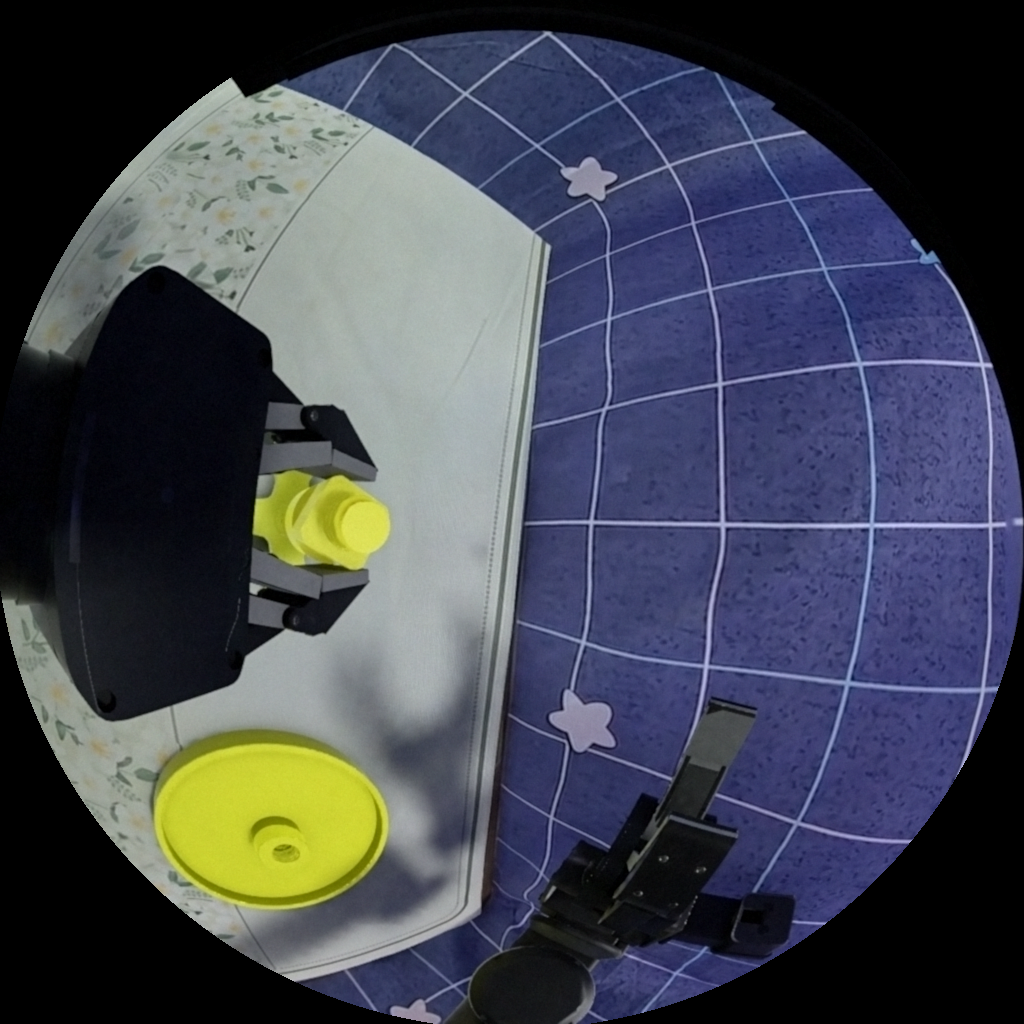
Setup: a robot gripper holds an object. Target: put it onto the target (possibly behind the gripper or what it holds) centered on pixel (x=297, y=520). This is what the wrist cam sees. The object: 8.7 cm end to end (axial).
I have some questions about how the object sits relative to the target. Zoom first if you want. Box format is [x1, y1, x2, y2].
[250, 450, 400, 600]
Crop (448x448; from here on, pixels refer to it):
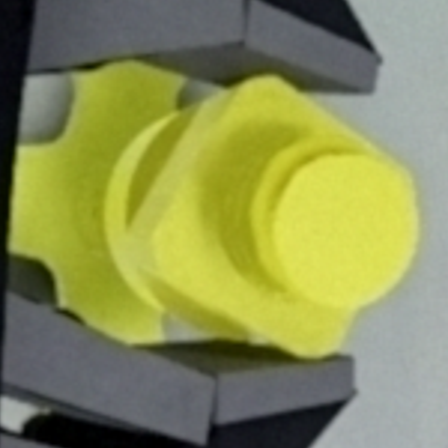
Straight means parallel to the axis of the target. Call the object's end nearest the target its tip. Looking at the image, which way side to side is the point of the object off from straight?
Right
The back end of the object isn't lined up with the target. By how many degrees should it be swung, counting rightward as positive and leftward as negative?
+4°
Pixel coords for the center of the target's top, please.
[141, 211]
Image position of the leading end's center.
[204, 215]
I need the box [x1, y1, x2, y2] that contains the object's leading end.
[104, 110, 300, 320]
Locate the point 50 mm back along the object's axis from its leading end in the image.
[265, 218]
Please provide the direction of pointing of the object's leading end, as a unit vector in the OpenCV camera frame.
[-0.68, 0.02, 0.74]
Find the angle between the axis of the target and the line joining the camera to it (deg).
12 deg
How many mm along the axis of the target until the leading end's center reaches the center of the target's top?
Unclear from nearly end-on: about 0 to 16 mm. A side view would settle it.
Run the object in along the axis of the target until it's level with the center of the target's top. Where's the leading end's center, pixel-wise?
[201, 215]
